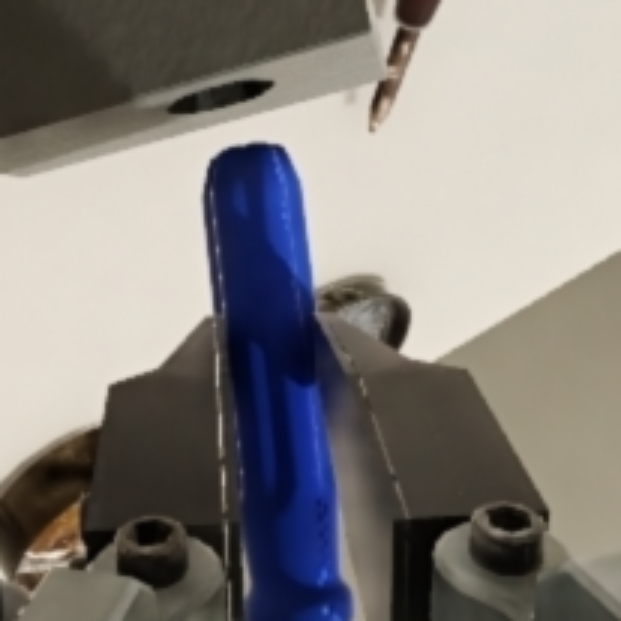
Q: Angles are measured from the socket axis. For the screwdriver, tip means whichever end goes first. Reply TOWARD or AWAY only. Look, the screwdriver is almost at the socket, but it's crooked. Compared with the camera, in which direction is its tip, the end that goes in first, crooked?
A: AWAY
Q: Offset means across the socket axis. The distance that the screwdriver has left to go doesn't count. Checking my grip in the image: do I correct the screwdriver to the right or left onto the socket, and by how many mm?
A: Left, 2.1 mm
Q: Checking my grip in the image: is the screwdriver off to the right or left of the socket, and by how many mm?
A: Right, 2.1 mm
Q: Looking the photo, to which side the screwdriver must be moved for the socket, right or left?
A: Left
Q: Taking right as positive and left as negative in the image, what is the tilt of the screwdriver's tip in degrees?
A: 6.3°
